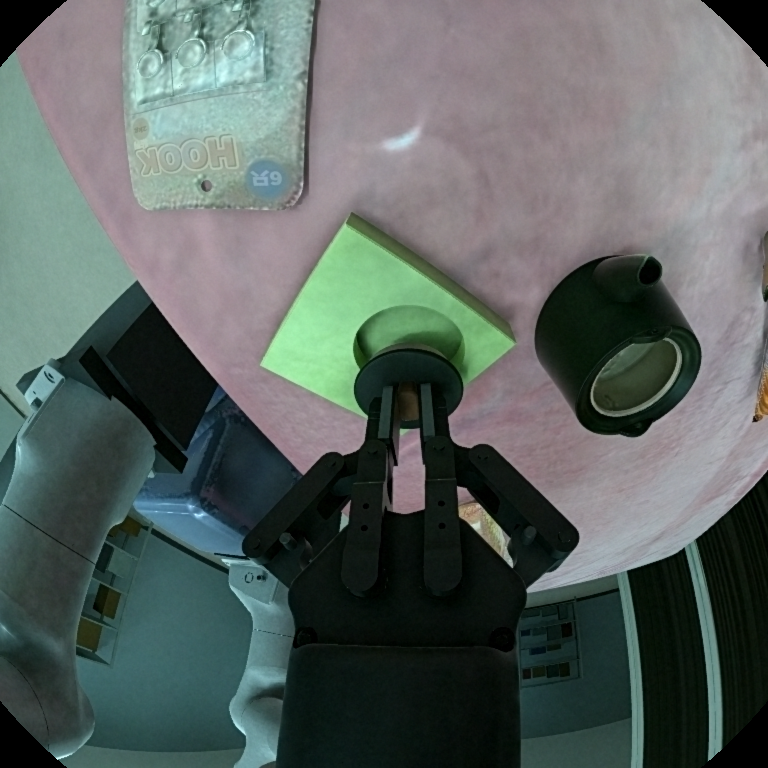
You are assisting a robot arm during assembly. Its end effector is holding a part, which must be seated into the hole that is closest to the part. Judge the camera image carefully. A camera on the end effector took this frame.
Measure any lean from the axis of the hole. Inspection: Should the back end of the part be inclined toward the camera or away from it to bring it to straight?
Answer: The back end should be inclined 2° away from the camera.
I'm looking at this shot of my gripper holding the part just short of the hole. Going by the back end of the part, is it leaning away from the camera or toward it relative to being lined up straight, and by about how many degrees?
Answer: Toward the camera, 2°
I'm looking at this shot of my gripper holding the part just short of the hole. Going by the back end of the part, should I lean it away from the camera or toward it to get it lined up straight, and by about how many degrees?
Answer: Away from the camera, 2°
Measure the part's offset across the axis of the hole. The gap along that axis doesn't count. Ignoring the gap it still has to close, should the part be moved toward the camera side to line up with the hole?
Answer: Yes
